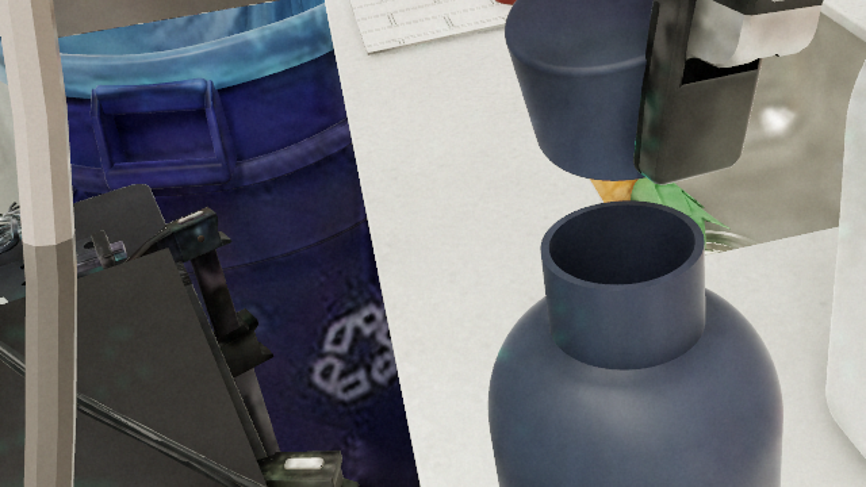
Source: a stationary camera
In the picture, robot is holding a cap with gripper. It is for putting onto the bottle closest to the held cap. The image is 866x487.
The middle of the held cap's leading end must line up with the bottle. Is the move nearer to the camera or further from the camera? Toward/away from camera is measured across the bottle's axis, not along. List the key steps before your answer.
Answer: Lower end at (634, 114), bottle at (621, 242)
Gap along the axis ≈ 30.6 mm
Pushed straight on, it lands at (641, 235)
Its miss has a component of 5.5 px further from the camera
Scale that way ≈ 2.43 px/mm
Offset = 5.5 / 2.43 = 2.3 mm
So: nearer

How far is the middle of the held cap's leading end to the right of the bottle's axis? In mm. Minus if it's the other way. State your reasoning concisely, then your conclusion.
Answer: Lower end at (634, 114), bottle at (621, 242)
Gap along the axis ≈ 30.6 mm
Pushed straight on, it lands at (641, 235)
Its miss has a component of 20.5 px to the right
Scale that way ≈ 4.51 px/mm
Offset = 20.5 / 4.51 = 4.5 mm
So: 4.5

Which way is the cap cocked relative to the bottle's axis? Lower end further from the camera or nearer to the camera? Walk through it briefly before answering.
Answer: If it were straight, the cap would be seen about 64° from end-on
It's seen about 52° from end-on
Its top leans 64 - 52 = 12° nearer to the camera, so its lower end points further from the camera
So: further

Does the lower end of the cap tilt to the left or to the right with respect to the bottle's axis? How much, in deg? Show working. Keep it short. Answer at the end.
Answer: Lower end at (634, 114)
20 mm back along its center line: (617, 36)
If it were straight, that would be at (630, 24)
The difference has a component of 13.8 px to the left
At about 5.14 px/mm, that's 13.8 / 5.14 = 2.7 mm
Its top leans asin(2.7 / 20) = 8° that way, so its lower end points to the right
So: right, 8 degrees
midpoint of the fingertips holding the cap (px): (616, 126)
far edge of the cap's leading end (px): (628, 55)
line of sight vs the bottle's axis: 57 degrees
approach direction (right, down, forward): [0.15, 0.83, 0.53]
